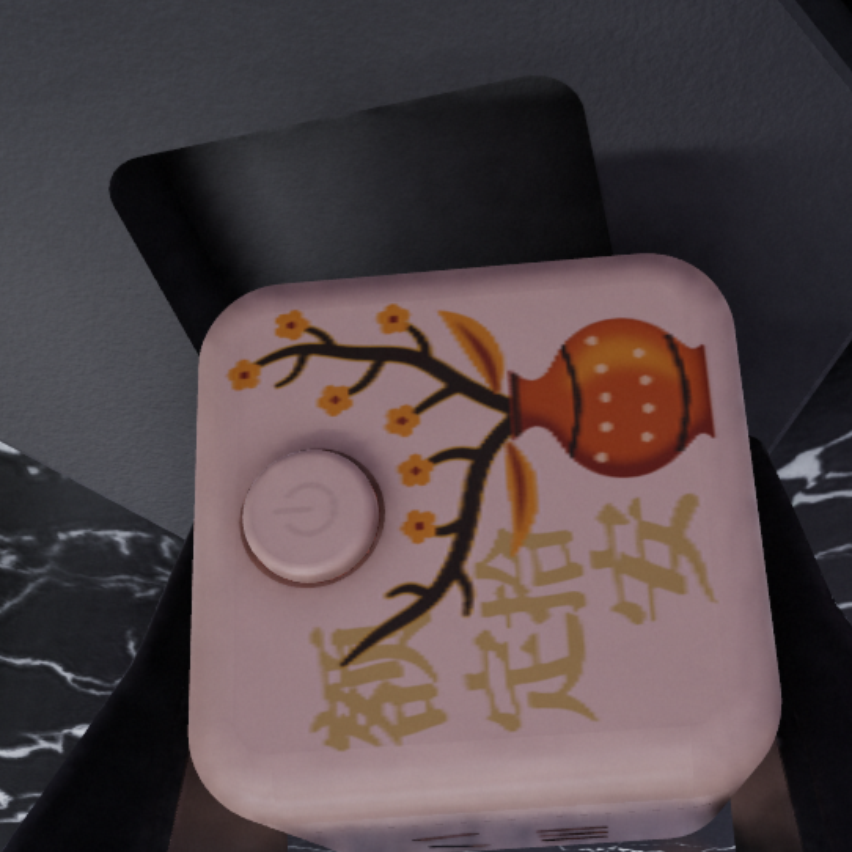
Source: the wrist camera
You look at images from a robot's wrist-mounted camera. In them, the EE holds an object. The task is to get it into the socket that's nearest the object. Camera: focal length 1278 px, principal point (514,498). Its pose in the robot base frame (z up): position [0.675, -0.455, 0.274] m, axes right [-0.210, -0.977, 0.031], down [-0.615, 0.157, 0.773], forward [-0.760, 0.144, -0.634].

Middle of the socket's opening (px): (397,304)
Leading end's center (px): (480,366)
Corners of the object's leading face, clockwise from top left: (232,277), (686,238), (664,433), (333,458)
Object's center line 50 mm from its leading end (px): (502,763)
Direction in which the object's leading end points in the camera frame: [-0.06, -0.94, 0.34]
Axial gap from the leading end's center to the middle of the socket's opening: 12 mm
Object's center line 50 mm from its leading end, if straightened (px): (487,712)
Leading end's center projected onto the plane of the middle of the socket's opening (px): (479,302)
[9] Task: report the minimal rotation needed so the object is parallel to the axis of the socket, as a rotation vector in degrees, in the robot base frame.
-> [3, 20, 0]
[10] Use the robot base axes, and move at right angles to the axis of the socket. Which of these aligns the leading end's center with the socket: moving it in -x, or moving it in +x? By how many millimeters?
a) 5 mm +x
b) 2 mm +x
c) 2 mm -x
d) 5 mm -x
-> b
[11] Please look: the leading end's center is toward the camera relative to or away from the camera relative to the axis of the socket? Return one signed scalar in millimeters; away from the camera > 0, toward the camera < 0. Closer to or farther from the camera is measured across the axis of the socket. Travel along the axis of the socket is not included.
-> -1
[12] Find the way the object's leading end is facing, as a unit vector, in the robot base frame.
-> [0.34, -0.04, -0.94]
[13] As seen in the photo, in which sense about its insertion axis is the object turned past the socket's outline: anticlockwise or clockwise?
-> clockwise
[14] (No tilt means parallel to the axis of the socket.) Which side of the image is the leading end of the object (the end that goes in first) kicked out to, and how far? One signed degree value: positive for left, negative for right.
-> 3°
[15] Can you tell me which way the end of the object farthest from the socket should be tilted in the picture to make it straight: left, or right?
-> Left
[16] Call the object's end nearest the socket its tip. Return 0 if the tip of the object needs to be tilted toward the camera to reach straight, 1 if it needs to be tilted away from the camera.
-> 1
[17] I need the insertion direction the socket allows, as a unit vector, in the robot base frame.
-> [0.00, 0.00, -1.00]
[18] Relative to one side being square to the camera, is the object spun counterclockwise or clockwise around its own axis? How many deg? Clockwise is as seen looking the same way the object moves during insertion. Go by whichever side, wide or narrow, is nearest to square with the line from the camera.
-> Counterclockwise, 4 degrees
